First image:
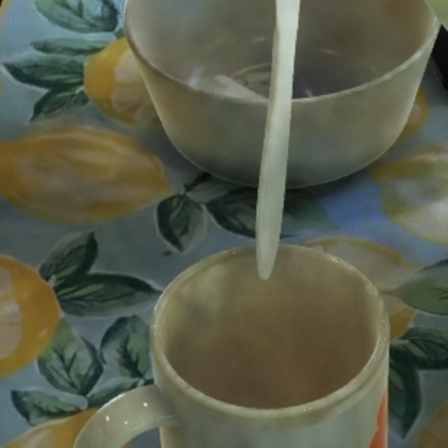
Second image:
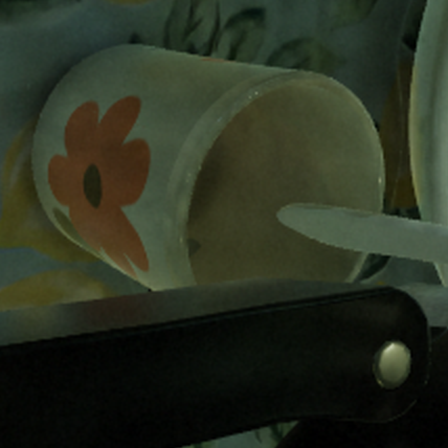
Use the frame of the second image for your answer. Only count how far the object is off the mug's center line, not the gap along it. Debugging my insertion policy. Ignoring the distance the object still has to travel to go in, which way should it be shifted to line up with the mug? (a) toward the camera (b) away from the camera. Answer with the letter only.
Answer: b
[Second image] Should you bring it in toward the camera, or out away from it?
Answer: Out away from it
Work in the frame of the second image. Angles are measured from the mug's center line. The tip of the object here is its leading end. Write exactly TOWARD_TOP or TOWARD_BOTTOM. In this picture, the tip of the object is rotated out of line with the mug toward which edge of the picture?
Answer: TOWARD_BOTTOM
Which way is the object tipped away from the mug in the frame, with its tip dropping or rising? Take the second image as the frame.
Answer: dropping
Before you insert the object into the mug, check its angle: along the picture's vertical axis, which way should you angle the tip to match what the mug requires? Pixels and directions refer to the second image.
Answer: Up
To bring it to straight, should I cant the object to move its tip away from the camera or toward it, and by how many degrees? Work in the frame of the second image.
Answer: Tip toward the camera, 17.4°
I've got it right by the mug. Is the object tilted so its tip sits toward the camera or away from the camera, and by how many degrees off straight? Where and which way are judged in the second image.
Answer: Tip away from the camera, 17.4°
